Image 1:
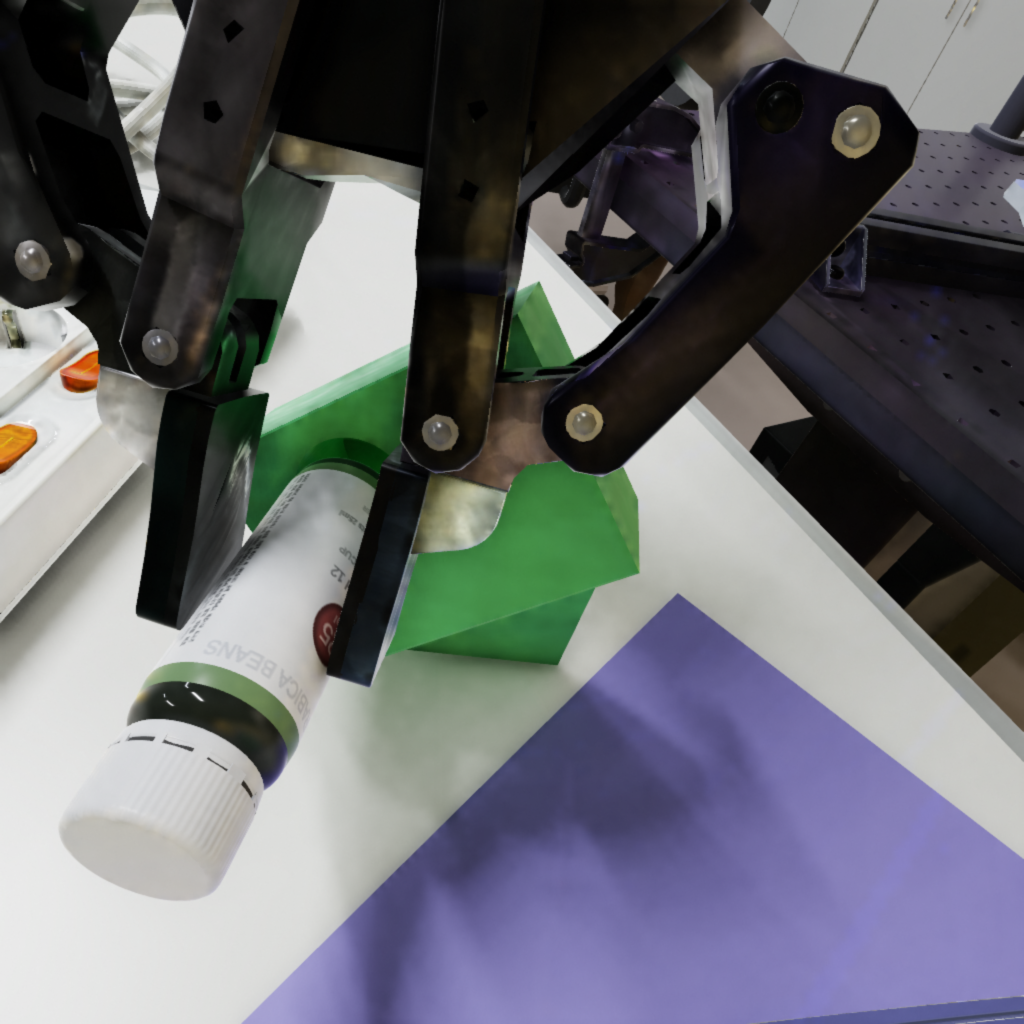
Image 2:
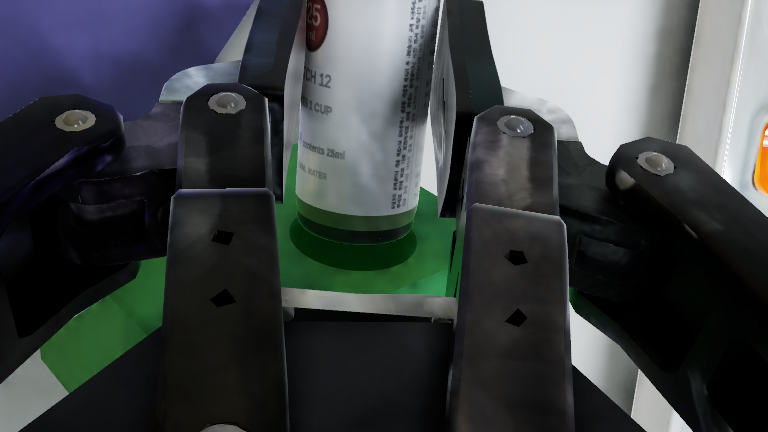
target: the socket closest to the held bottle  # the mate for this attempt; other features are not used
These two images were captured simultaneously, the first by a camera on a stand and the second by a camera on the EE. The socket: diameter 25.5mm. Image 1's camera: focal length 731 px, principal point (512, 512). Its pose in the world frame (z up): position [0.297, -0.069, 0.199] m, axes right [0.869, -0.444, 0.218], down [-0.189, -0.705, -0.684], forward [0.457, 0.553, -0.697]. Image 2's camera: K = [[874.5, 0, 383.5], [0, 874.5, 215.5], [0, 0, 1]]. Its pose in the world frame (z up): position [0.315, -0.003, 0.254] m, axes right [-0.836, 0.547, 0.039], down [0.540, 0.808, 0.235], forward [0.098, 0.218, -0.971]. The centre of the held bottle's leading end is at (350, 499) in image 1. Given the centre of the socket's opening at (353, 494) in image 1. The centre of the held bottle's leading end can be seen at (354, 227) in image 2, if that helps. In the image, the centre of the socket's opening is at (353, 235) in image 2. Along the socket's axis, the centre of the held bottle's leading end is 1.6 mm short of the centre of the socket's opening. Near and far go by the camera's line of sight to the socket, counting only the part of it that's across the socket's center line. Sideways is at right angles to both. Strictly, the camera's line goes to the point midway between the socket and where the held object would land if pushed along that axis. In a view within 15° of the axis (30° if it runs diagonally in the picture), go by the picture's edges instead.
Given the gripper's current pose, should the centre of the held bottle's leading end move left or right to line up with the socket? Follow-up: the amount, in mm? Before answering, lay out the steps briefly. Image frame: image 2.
Leading end at (354, 227), socket at (353, 235)
Gap along the axis ≈ 1.6 mm
Pushed straight in, it lands at (353, 233)
Its miss has a component of 0.2 px left
Scale that way ≈ 5.02 px/mm
Offset = 0.2 / 5.02 = 0.0 mm
Answer: 0.0 mm
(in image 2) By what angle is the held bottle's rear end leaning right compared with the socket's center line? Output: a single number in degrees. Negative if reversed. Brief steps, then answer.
Leading end at (354, 227)
30 mm back along its center line: (367, 77)
If it were straight, that would be at (370, 85)
The difference has a component of 4.7 px left
At about 5.43 px/mm, that's 4.7 / 5.43 = 0.9 mm
Its rear end leans asin(0.9 / 30) = 2° that way, so its leading end points right
Answer: -2
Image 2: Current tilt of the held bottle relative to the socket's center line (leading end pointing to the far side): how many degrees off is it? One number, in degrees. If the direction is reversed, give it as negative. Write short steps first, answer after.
Leading end at (354, 227)
30 mm back along its center line: (367, 77)
If it were straight, that would be at (370, 85)
The difference has a component of 9.2 px to the far side
At about 1.94 px/mm, that's 9.2 / 1.94 = 4.7 mm
Its rear end leans asin(4.7 / 30) = 9° that way, so its leading end points to the near side
Answer: -9
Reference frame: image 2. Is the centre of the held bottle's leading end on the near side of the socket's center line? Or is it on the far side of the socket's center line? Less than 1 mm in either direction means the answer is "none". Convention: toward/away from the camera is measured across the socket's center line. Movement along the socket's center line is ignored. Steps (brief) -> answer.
Image 2: leading end at (354, 227), socket at (353, 235)
Image 1: leading end at (350, 499), socket at (353, 494)
Let g be the gap along the axis, d the offset away from image 2's camera, and s the offset to the right in image 2
s ≈ 0.0 mm
In image 2 it looks 1.7 mm out along the axis: 0.86 g + 0.51 d = 1.7
In image 1 it looks 1.3 mm out along the axis: 0.54 g + 0.79 d + 0.3 s = 1.3
Solving: g = 1.7 mm, d = 0.5 mm
Answer: none
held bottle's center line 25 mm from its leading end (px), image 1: (304, 577)
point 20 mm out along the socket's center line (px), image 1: (317, 539)
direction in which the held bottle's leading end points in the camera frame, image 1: [0.16, -0.58, 0.80]
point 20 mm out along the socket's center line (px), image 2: (364, 144)
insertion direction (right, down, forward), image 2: [-0.12, 0.86, 0.49]
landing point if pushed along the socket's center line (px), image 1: (352, 496)
